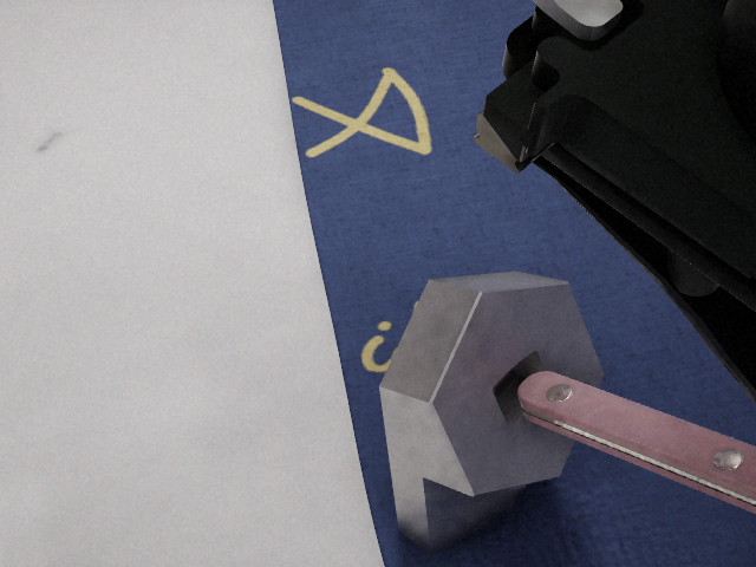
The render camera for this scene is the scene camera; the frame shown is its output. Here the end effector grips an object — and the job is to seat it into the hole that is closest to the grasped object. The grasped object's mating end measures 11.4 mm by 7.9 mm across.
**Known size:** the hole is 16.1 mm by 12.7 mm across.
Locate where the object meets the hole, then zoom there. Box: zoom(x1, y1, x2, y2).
zoom(440, 320, 650, 530)
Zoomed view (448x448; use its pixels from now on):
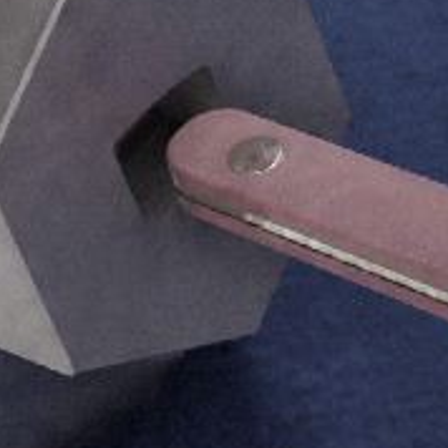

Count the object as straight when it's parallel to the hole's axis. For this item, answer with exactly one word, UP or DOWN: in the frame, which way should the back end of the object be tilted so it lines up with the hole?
UP

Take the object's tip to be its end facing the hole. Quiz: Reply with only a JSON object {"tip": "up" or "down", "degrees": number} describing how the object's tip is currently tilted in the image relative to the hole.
{"tip": "up", "degrees": 4}

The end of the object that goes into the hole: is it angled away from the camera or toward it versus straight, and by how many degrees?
Toward the camera, 6°

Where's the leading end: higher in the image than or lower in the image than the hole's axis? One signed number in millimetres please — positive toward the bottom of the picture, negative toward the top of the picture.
0.4

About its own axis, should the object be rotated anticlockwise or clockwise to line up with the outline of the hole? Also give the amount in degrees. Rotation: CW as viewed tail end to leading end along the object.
1 degree anticlockwise

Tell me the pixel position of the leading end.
(186,150)

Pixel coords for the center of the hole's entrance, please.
(177,144)

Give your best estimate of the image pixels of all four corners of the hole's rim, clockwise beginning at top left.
(109,143), (205,58), (241,146), (148,231)

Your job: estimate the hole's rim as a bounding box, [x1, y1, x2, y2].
[109, 58, 241, 231]

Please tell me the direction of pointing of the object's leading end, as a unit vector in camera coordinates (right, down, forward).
[-0.66, -0.23, 0.72]

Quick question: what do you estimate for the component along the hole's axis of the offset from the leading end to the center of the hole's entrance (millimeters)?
1.0

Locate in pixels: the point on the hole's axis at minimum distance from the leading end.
(183,146)

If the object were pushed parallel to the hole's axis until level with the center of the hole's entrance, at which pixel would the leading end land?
(180,149)

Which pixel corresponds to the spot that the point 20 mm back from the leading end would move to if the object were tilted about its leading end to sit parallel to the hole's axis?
(315,188)
